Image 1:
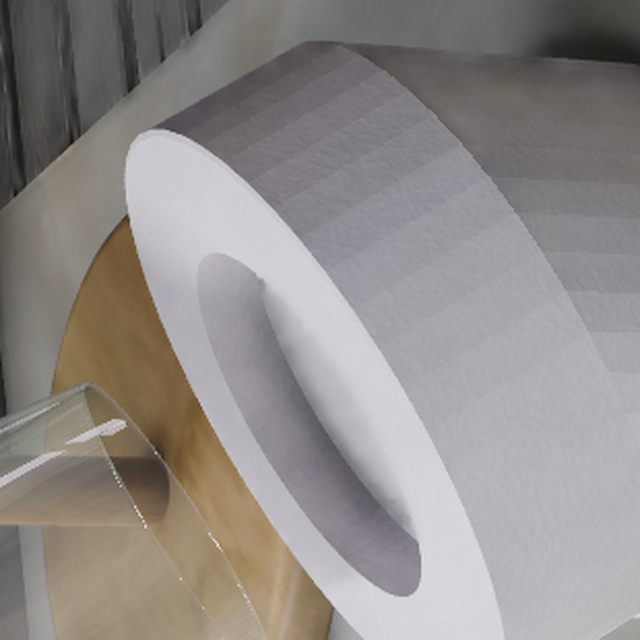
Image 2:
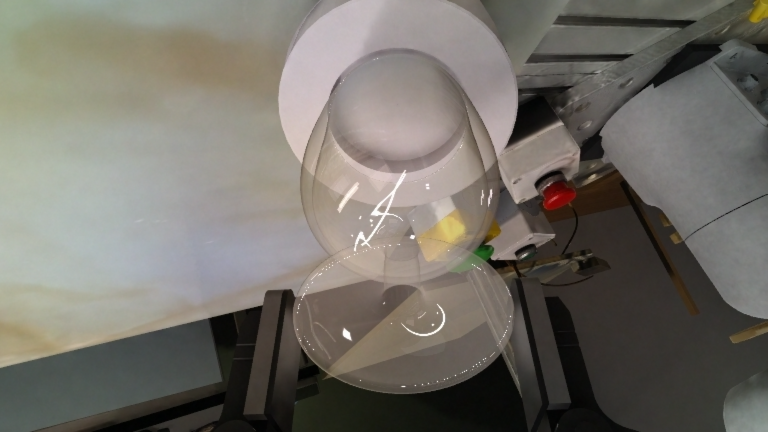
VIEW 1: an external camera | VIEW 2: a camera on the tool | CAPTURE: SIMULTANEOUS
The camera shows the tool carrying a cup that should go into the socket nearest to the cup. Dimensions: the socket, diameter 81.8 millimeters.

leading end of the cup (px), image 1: (179, 529)
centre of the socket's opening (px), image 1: (306, 425)
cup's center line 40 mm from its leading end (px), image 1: (16, 634)
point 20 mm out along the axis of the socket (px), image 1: (226, 474)
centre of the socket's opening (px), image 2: (397, 116)
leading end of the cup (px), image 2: (397, 124)
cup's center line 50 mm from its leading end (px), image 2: (399, 173)
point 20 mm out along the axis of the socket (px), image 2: (397, 134)
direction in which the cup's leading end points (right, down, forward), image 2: [0.01, -0.58, 0.81]
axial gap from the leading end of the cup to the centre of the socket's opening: 31.5 mm
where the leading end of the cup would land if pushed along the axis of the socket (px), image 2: (397, 95)
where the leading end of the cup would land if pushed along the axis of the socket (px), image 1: (304, 453)
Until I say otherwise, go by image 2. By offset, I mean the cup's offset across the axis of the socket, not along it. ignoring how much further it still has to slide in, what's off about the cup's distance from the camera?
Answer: it's too close
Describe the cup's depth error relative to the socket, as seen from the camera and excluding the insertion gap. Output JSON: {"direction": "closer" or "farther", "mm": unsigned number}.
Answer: {"direction": "closer", "mm": 13.2}
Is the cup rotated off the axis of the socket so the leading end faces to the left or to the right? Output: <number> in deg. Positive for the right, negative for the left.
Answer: -0.5
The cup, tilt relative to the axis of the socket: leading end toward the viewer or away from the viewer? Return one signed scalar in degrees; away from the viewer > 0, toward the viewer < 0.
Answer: 5.2
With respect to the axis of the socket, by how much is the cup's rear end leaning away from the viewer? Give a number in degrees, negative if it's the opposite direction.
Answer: -5.2
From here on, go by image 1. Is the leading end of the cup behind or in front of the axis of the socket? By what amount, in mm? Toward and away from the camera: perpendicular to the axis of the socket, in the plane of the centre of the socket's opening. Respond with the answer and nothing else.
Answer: behind, 12.4 mm
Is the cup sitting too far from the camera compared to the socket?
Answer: Yes
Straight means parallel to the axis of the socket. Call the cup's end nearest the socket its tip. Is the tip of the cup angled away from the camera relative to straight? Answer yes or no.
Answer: no
